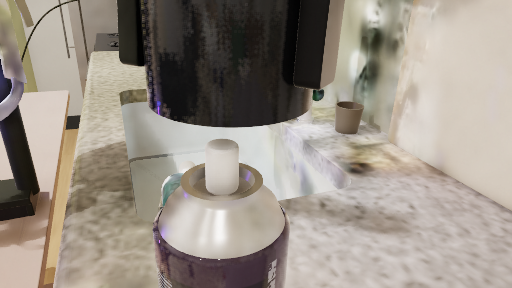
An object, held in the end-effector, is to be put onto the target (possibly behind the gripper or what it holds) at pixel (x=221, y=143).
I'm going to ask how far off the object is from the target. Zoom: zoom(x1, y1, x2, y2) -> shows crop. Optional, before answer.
zoom(90, 0, 350, 260)
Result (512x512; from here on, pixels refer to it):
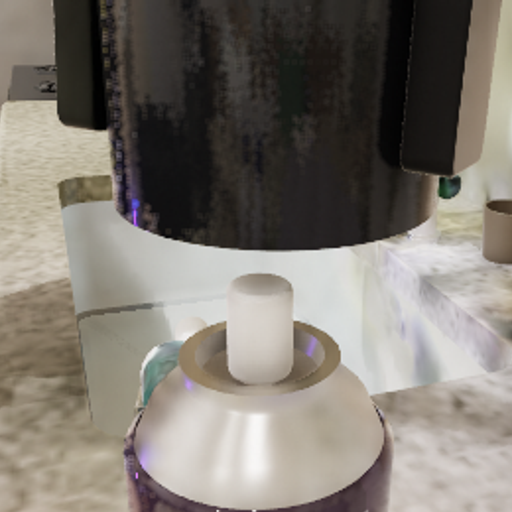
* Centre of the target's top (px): (259, 283)
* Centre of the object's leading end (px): (277, 195)
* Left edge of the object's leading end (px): (116, 194)
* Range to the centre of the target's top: 12.8 cm
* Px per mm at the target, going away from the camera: 2.3
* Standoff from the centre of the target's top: 1.7 cm
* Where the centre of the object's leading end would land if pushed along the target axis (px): (277, 289)

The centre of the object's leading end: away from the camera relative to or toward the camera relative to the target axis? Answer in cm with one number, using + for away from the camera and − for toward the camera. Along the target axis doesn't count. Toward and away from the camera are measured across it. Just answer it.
-0.3

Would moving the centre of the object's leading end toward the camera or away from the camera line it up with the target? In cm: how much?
Away, 0.3 cm

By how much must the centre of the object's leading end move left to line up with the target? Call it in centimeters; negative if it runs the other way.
0.3

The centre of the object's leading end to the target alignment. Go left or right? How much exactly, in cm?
Left, 0.3 cm
